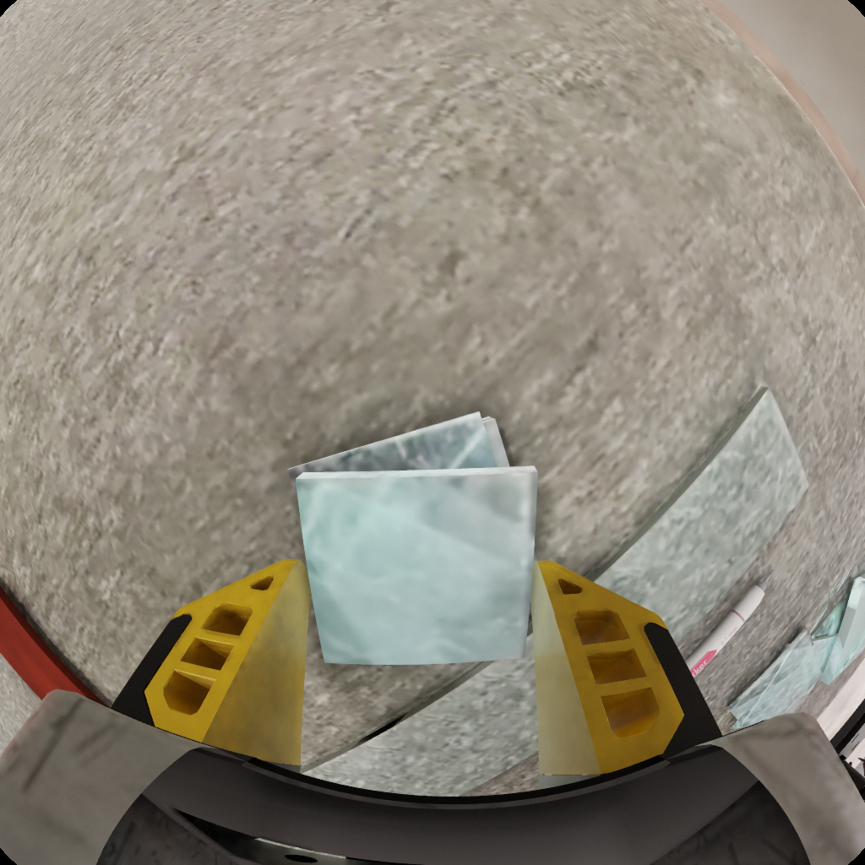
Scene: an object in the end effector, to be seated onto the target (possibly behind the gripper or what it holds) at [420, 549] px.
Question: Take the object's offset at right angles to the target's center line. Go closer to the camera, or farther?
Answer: Closer.
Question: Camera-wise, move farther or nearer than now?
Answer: Nearer
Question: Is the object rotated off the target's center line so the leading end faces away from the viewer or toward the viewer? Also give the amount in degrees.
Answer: Toward, 5°
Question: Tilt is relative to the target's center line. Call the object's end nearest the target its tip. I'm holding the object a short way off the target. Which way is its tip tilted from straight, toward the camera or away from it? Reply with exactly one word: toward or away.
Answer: toward
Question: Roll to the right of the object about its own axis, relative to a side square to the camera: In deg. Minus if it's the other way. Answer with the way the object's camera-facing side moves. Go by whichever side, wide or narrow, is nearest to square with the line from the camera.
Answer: -11
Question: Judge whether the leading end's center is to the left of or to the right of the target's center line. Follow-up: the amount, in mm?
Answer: Left, 1 mm
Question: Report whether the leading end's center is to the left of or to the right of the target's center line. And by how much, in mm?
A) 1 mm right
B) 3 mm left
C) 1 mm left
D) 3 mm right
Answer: C
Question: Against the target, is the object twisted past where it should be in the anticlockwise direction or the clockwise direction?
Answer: clockwise
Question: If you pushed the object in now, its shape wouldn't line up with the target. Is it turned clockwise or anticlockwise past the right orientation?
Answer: It's turned clockwise past it.
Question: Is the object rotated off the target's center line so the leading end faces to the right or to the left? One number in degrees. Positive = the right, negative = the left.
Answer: +6
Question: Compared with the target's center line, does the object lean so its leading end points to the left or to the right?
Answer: Right
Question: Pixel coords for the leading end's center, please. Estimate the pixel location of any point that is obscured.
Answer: (418, 575)
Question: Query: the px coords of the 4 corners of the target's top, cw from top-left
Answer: (285, 469), (487, 407), (540, 611), (364, 661)
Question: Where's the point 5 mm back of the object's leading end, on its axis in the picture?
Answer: (417, 584)
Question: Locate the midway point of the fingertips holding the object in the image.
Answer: (416, 571)
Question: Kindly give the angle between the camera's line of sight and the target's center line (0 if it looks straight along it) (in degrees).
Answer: 22°
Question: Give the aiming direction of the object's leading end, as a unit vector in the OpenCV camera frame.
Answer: [0.05, -0.20, 0.98]
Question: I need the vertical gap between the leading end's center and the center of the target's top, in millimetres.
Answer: 12 mm
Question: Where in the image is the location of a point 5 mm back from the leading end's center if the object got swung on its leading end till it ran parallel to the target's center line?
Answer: (419, 582)
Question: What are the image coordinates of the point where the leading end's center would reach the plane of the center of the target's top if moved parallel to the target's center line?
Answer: (417, 560)
